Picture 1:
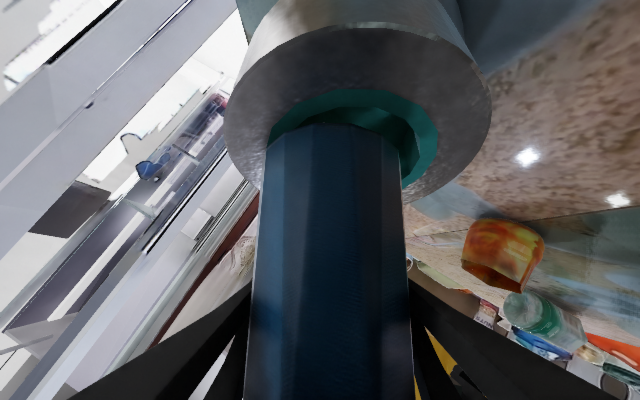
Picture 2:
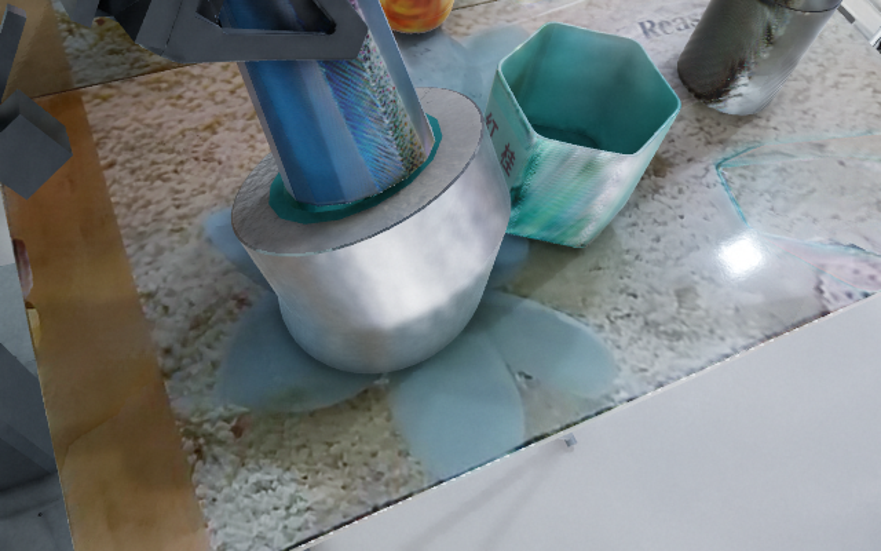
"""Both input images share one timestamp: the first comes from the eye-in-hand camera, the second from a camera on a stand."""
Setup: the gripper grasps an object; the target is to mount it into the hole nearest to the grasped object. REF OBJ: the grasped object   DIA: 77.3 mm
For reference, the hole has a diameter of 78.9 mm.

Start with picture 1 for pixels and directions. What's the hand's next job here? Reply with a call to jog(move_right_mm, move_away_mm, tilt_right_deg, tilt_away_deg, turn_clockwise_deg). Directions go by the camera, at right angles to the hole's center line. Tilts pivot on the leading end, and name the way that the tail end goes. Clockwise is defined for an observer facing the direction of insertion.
jog(10.6, -0.3, 0, -4, 0)
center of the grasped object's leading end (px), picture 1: [330, 170]
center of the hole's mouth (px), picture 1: [348, 164]
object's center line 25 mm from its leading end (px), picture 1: [329, 209]
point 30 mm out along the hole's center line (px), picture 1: [349, 209]
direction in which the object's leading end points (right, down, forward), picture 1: [0.03, -0.90, 0.43]
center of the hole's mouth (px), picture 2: [353, 161]
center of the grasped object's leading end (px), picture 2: [360, 160]
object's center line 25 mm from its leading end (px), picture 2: [342, 116]
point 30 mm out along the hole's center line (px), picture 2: [328, 112]
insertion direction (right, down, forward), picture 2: [0.33, 0.71, 0.63]
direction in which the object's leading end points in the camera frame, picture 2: [0.27, 0.74, 0.61]
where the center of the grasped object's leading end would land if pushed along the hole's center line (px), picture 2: [363, 167]
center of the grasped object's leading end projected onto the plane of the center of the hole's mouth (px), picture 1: [330, 165]
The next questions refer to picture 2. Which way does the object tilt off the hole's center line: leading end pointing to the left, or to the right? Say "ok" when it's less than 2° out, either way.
left
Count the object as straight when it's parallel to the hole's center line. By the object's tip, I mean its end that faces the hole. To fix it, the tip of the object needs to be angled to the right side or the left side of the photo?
It needs to be angled to the right side.
